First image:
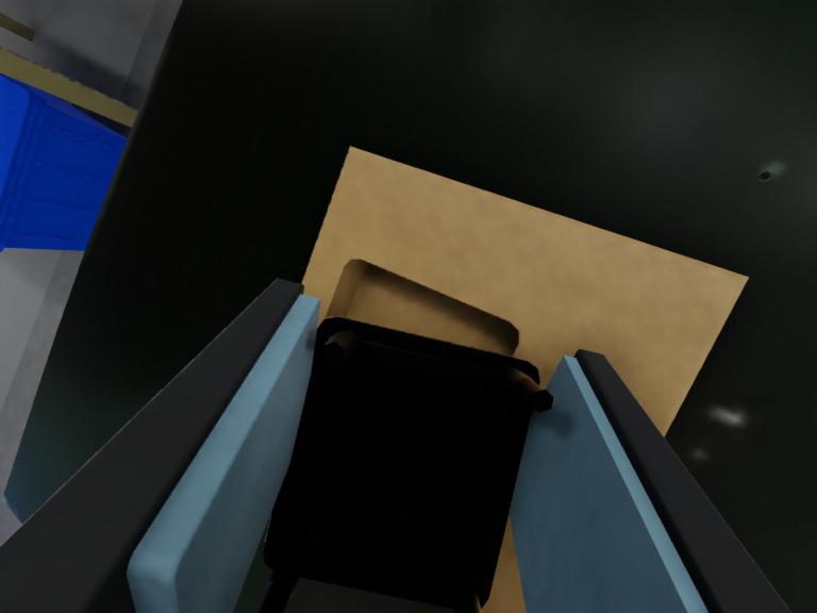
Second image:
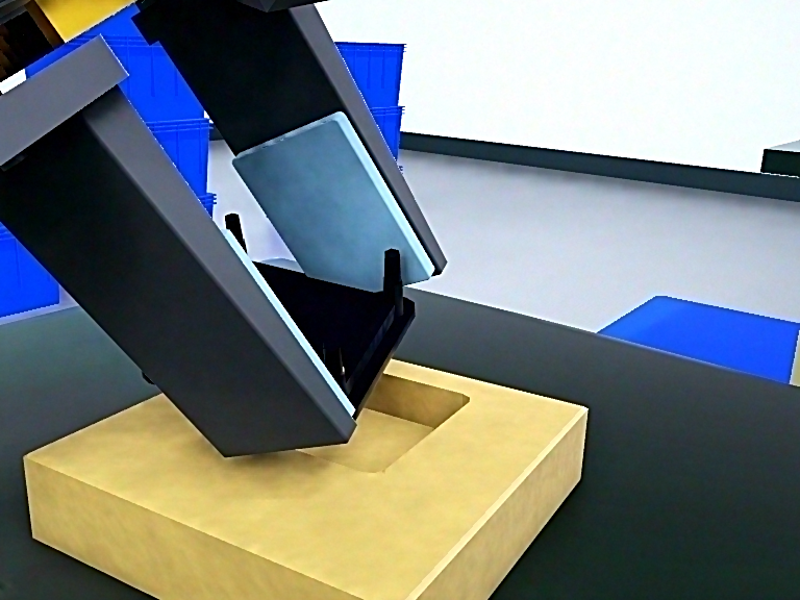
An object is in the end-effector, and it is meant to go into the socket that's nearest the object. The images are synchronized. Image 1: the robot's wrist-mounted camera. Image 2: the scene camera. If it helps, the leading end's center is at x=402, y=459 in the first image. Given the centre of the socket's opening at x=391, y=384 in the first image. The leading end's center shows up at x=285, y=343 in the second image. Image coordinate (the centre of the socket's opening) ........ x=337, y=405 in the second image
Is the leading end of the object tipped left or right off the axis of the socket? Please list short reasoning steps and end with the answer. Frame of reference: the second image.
Leading end at x=285, y=343
10 mm back along its center line: x=280, y=305
If it were straight, that would be at x=284, y=296
The difference has a component of 3.8 px left
At about 5.12 px/mm, that's 3.8 / 5.12 = 0.7 mm
Its rear end leans asin(0.7 / 10) = 4° that way, so its leading end points right
Final answer: right

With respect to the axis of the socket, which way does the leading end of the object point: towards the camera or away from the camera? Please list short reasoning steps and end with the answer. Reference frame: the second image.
If it were straight, the object would be seen about 70° from end-on
It's seen about 48° from end-on
Its rear end leans 70 - 48 = 22° towards the camera, so its leading end points away from the camera
Final answer: away

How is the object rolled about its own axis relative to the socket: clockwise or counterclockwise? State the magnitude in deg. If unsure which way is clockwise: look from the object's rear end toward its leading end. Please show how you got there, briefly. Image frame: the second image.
Across its leading end, its midline runs from x=192, y=318 to x=385, y=370
Matched to the socket, that would run from x=202, y=308 to x=377, y=382
So it's rolled about 9° counterclockwise
Final answer: counterclockwise, 9 degrees

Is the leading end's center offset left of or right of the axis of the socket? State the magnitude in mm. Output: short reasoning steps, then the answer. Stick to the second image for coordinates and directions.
Leading end at x=285, y=343, socket at x=337, y=405
Gap along the axis ≈ 17.0 mm
Pushed straight in, it lands at x=286, y=419
Its miss has a component of 50.9 px left
Scale that way ≈ 4.71 px/mm
Offset = 50.9 / 4.71 = 10.8 mm
Final answer: left, 10.8 mm

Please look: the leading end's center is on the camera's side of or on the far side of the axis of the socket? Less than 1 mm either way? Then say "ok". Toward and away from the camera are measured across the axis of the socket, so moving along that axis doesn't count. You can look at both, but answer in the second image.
camera's side

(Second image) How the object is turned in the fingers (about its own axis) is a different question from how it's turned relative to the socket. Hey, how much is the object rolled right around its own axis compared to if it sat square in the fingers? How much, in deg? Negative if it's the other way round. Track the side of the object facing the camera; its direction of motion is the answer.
-1

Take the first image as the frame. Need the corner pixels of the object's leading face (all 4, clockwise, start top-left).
x=321, y=310, x=540, y=362, x=482, y=605, x=260, y=558

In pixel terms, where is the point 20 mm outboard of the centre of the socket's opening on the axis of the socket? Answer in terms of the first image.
x=348, y=408

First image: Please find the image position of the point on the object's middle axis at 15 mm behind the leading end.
x=405, y=502

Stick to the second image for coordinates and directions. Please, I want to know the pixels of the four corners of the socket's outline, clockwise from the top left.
x=187, y=414, x=308, y=353, x=476, y=397, x=376, y=476

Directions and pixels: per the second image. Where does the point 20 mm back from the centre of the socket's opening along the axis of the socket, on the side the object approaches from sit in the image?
x=337, y=318

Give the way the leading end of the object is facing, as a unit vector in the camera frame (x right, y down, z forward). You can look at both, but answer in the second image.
[0.01, 0.77, 0.63]

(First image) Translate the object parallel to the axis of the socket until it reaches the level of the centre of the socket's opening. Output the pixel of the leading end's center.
x=429, y=429
